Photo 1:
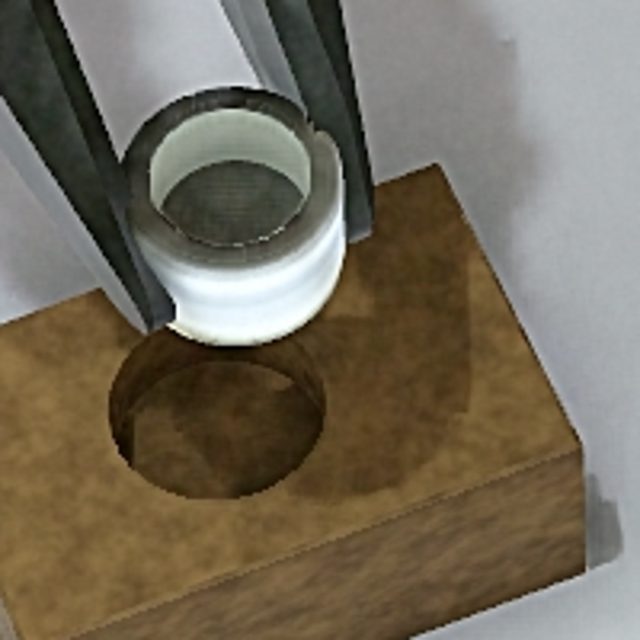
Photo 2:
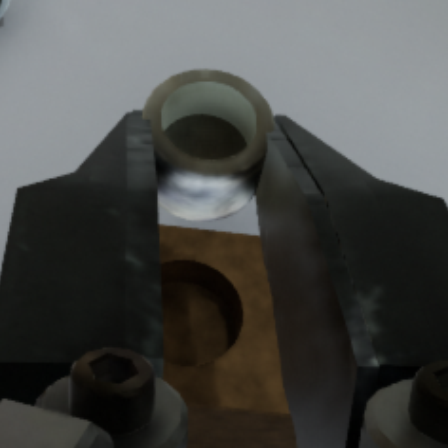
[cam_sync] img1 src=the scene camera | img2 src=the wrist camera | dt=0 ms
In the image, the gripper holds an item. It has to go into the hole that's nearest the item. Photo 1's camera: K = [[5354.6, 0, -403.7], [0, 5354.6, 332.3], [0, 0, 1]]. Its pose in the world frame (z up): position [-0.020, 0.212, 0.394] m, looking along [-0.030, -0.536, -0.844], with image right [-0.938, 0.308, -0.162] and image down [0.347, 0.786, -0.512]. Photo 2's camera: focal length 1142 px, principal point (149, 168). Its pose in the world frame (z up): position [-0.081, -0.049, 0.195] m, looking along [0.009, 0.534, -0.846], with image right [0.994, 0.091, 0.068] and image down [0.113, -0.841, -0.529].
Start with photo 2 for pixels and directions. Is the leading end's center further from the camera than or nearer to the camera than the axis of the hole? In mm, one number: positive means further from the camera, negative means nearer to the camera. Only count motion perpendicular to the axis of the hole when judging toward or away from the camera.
5

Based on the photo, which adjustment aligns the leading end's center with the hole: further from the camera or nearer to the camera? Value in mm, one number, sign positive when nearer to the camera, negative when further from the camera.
5

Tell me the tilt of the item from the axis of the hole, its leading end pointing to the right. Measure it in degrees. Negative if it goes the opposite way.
0.7
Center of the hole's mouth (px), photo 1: (216, 405)
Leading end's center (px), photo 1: (237, 266)
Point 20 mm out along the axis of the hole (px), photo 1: (198, 263)
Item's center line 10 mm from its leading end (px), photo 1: (230, 189)
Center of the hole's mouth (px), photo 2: (185, 311)
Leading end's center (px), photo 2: (199, 175)
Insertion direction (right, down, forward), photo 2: [-0.07, 0.53, 0.85]
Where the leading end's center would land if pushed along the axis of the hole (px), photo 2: (179, 275)
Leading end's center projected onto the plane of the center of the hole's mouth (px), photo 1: (260, 457)

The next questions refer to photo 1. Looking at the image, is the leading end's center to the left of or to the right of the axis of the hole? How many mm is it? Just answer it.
Right, 3 mm

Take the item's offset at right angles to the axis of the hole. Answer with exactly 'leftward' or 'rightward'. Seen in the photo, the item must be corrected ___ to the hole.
leftward

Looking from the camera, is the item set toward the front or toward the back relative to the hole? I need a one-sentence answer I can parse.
It is set toward the front.

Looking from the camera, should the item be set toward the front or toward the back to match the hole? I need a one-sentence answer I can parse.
It should be set toward the back.
